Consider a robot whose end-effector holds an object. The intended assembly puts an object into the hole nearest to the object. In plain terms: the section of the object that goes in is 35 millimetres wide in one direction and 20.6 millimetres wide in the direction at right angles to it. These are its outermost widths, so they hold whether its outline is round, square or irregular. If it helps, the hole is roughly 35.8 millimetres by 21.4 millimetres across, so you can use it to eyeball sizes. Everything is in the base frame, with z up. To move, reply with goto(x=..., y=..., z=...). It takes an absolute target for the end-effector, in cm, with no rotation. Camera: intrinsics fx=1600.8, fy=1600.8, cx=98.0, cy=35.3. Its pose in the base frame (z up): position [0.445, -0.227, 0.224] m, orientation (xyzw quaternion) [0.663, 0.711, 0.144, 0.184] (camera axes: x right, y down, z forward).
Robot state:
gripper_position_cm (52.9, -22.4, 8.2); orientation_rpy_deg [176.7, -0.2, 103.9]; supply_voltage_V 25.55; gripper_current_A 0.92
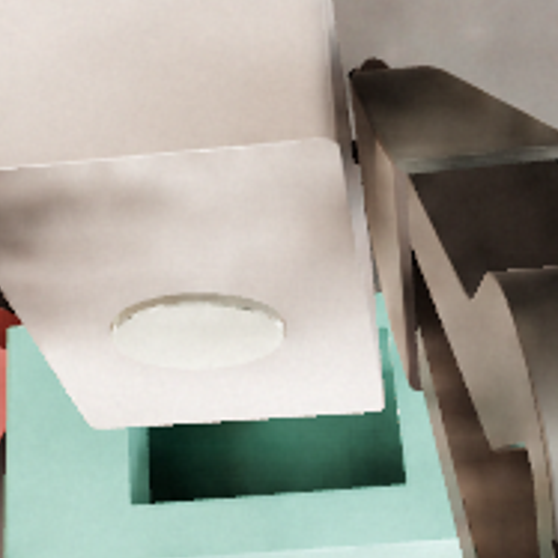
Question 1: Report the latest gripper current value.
0.92 A
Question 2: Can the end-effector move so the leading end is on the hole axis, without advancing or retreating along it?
goto(x=53.0, y=-22.3, z=8.4)
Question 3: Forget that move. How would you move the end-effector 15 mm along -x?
goto(x=51.4, y=-22.4, z=8.2)
